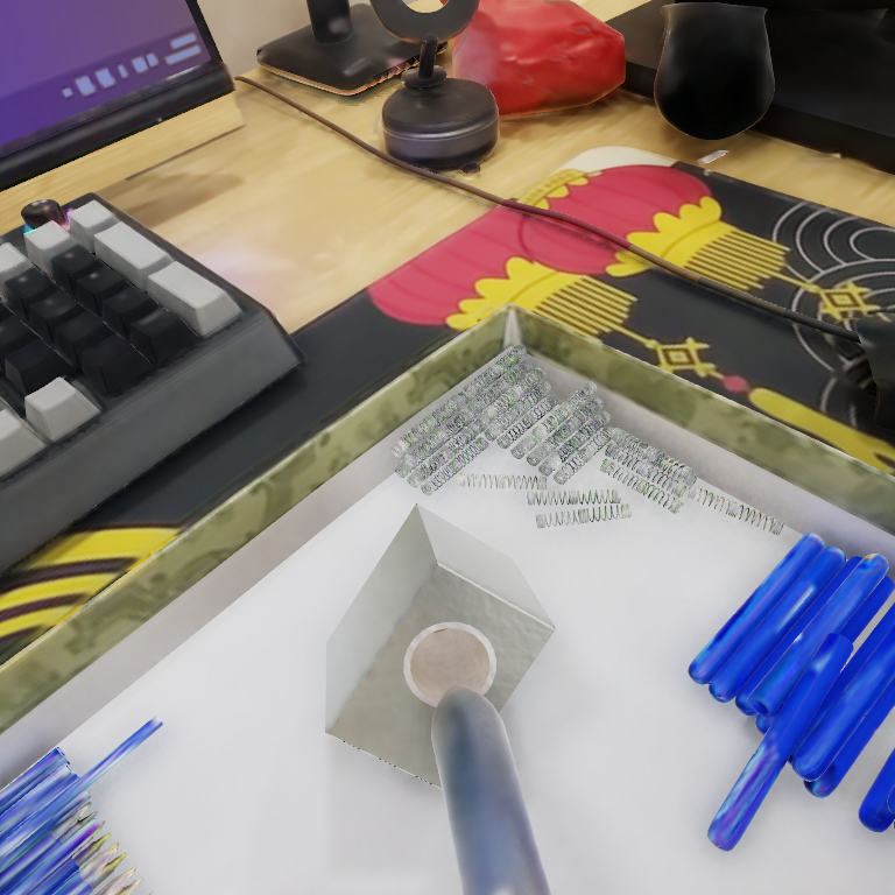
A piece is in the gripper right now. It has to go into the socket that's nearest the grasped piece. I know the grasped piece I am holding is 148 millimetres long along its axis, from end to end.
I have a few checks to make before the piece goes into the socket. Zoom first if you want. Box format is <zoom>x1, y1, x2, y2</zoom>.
<zoom>280, 580, 580, 880</zoom>
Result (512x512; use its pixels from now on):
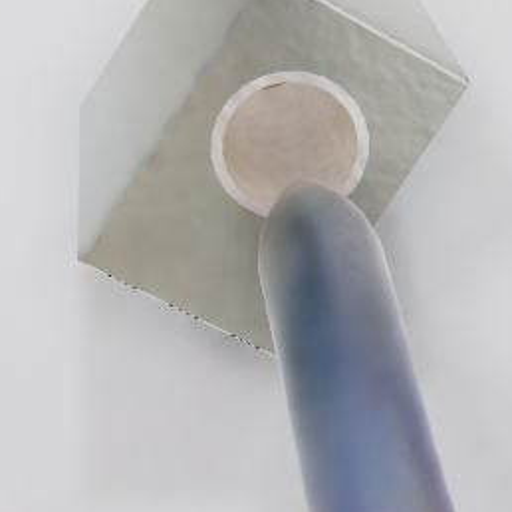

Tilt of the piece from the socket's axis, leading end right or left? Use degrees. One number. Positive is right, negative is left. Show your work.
Leading end at (305, 203)
30 mm back along its center line: (348, 372)
If it were straight, that would be at (356, 375)
The difference has a component of 6.9 px left
At about 10.94 px/mm, that's 6.9 / 10.94 = 0.6 mm
Its back end leans asin(0.6 / 30) = 1° that way, so its leading end points right
Final answer: 1

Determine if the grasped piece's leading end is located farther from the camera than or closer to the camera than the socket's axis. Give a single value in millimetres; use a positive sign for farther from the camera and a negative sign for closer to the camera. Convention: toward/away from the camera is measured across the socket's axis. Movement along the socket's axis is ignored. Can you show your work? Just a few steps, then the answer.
Leading end at (305, 203), socket at (290, 146)
Gap along the axis ≈ 3.5 mm
Pushed straight in, it lands at (300, 187)
Its miss has a component of 41.6 px farther from the camera
Scale that way ≈ 7.81 px/mm
Offset = 41.6 / 7.81 = 5.3 mm
Final answer: 5.3

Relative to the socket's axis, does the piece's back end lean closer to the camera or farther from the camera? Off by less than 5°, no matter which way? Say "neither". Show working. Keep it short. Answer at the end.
Leading end at (305, 203)
30 mm back along its center line: (348, 372)
If it were straight, that would be at (356, 375)
The difference has a component of 5.5 px closer to the camera
At about 9.39 px/mm, that's 5.5 / 9.39 = 0.6 mm
Its back end leans asin(0.6 / 30) = 1° that way, so its leading end points farther from the camera
Final answer: neither

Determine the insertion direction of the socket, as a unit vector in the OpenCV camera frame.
[-0.14, -0.22, 0.97]

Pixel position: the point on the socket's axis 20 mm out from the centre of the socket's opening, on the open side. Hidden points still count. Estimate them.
(319, 243)

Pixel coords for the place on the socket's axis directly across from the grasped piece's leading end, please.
(295, 162)
